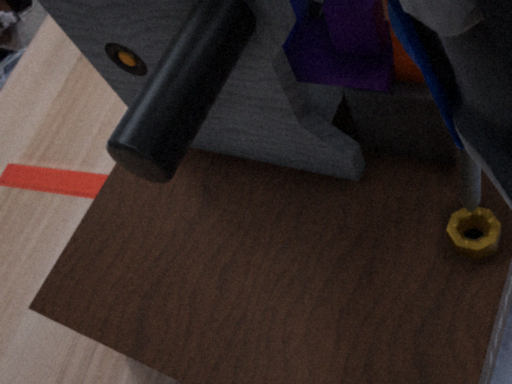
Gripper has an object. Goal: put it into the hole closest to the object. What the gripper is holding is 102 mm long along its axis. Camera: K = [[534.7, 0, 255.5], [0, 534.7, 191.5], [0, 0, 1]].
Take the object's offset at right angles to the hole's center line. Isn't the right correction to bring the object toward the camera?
Yes
